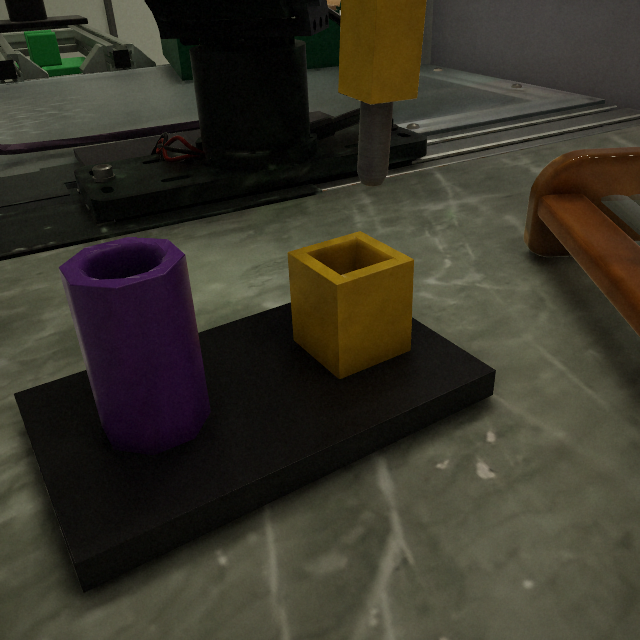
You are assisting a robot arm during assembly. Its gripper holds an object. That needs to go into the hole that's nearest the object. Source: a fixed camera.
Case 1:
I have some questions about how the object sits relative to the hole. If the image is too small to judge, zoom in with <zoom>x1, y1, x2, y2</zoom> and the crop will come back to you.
<zoom>230, 30, 500, 300</zoom>
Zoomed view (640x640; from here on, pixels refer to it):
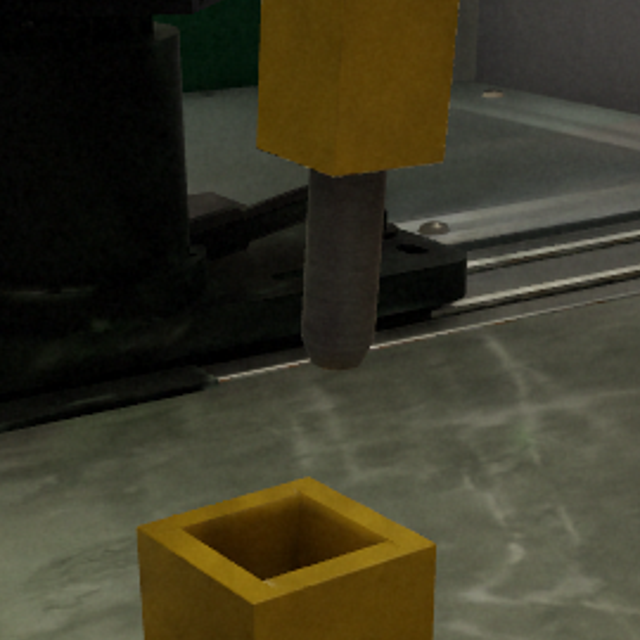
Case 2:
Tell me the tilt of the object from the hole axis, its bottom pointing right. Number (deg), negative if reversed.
-3
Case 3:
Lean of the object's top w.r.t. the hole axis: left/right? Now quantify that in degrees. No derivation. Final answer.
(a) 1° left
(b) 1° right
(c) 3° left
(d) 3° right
d
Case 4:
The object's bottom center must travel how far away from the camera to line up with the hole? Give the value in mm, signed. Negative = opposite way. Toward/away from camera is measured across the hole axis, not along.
2.4
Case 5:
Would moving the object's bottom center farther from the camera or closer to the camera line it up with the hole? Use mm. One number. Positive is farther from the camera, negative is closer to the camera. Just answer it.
2.4
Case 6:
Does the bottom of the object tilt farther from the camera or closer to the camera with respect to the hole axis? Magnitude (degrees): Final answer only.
1° farther
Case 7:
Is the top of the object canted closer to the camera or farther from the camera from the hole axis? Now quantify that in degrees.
1° closer
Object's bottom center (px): (336, 362)
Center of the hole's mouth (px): (283, 534)
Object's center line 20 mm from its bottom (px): (347, 176)
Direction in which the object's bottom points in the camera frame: [-0.02, 0.85, 0.53]
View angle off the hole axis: 65°
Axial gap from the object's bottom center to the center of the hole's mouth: 21.7 mm
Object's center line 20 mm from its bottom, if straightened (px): (336, 175)
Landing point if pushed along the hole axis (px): (335, 541)
